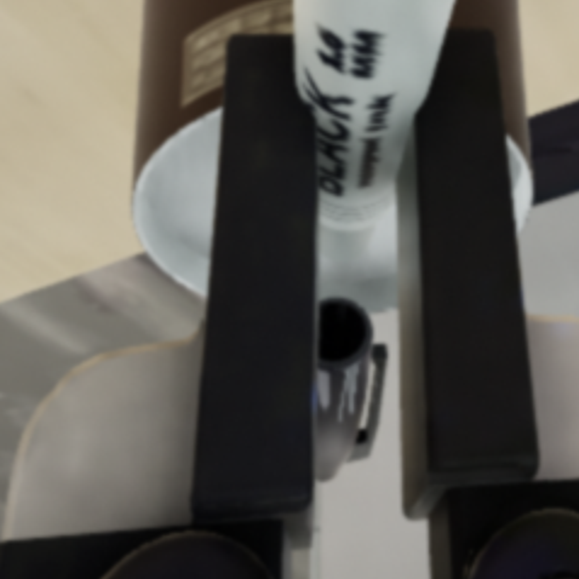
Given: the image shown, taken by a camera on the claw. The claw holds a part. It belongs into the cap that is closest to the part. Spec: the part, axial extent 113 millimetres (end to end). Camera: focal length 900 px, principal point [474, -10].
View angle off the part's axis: 12 degrees
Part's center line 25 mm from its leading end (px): [348, 183]
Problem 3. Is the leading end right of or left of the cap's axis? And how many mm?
Right, 0.1 mm
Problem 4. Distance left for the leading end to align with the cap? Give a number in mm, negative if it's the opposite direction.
+0.1
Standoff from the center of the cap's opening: 27.5 mm
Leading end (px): [342, 230]
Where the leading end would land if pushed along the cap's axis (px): [334, 330]
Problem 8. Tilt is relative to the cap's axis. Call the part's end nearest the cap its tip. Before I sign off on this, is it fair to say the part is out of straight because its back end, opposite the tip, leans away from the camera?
No
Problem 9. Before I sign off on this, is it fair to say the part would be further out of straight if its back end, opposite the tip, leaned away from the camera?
No
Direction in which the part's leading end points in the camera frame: [-0.16, 0.46, 0.88]
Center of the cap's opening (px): [334, 331]
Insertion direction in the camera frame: [-0.14, 0.77, 0.63]
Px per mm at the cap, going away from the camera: 5.7
